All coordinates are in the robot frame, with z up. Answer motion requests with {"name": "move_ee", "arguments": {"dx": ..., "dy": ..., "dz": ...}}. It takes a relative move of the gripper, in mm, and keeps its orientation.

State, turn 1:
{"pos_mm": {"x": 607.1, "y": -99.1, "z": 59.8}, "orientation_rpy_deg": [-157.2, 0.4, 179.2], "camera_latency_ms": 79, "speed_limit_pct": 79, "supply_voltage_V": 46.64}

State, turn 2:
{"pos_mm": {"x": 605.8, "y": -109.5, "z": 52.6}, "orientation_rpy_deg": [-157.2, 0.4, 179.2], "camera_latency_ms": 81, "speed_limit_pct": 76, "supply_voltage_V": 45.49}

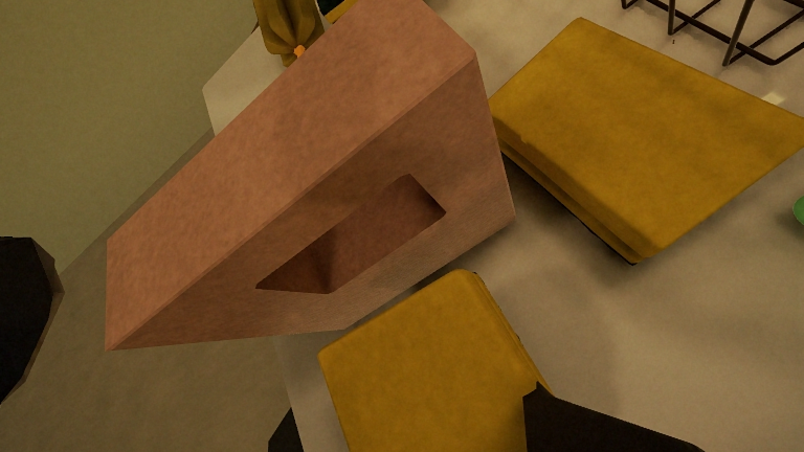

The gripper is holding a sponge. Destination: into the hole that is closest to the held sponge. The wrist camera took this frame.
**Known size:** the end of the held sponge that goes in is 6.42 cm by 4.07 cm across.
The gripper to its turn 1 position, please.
{"name": "move_ee", "arguments": {"dx": 1.3, "dy": 10.4, "dz": 7.2}}
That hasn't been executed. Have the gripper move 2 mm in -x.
{"name": "move_ee", "arguments": {"dx": -2.0, "dy": 0.0, "dz": 0.0}}
